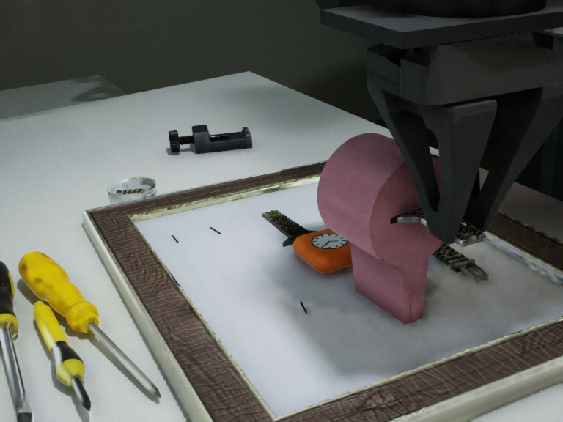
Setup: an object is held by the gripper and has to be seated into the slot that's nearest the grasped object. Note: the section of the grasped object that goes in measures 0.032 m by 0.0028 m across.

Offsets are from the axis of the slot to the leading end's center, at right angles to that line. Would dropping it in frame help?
Yes

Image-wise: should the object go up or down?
Down
